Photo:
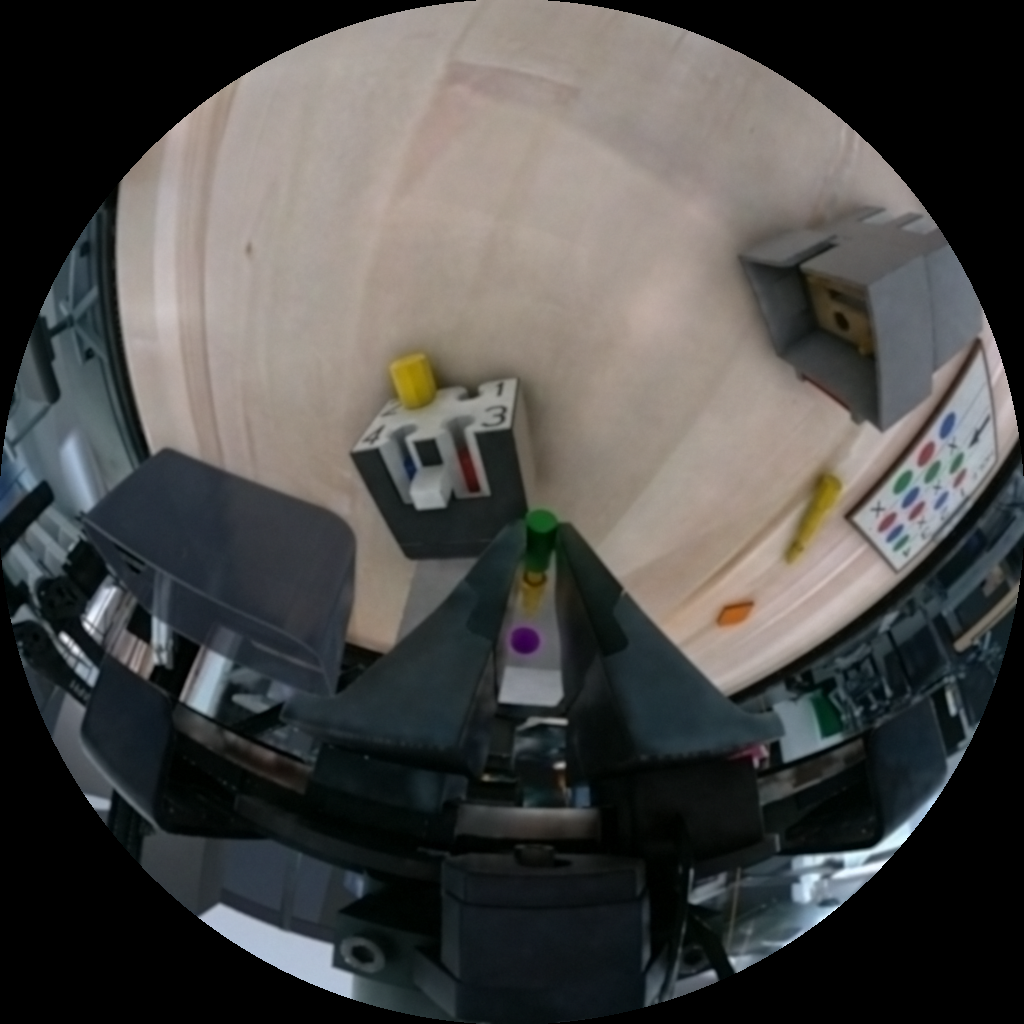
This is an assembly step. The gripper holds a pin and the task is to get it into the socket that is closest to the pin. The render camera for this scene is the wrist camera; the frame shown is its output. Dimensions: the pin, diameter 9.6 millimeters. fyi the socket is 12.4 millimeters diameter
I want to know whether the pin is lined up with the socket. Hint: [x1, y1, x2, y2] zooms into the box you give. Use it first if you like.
[450, 560, 580, 690]
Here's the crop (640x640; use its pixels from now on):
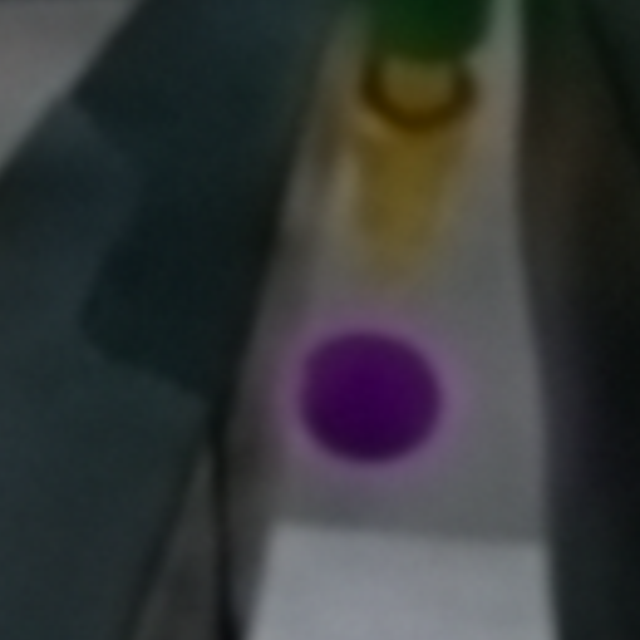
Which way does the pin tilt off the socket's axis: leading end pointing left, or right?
right
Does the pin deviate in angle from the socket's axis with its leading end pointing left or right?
right
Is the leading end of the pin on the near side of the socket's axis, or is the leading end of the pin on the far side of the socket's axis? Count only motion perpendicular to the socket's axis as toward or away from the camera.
far side
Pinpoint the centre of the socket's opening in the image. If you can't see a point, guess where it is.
[368, 396]
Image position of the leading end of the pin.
[389, 284]
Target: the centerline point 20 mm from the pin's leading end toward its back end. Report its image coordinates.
[407, 149]
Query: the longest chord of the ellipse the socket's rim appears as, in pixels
137
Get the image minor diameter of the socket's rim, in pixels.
120
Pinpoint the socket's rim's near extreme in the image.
[351, 455]
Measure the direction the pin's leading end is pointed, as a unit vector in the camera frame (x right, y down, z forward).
[-0.03, 0.73, 0.68]
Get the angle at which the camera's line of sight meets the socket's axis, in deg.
26
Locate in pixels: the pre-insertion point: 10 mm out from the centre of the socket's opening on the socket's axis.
[382, 348]
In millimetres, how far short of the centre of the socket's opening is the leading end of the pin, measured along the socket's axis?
18.0 mm
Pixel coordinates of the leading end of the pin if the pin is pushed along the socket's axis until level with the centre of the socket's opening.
[363, 377]
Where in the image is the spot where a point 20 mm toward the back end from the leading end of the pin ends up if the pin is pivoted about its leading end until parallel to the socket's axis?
[424, 154]
